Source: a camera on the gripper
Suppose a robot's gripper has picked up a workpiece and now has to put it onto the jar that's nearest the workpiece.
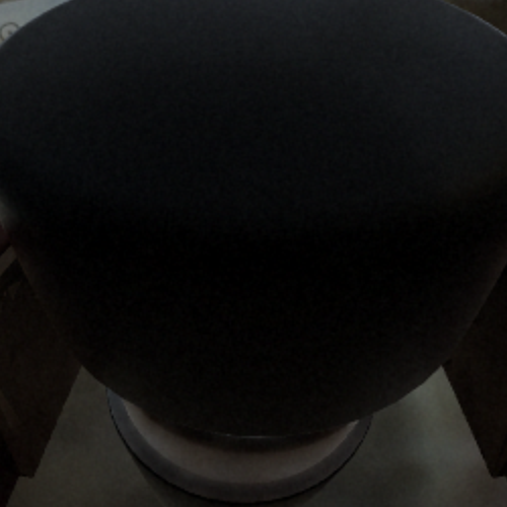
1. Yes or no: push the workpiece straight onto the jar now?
No. Swing the workpiece's upper end 3° right, pivoting on its leading end. Then push it straight on.
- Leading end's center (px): (261, 220)
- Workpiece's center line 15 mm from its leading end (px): (264, 103)
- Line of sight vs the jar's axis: 35°
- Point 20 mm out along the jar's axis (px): (261, 193)
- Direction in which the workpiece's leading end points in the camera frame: [-0.02, 0.79, 0.61]
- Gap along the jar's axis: 0.0156 m
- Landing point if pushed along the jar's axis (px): (252, 299)
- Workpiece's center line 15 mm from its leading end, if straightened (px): (272, 105)
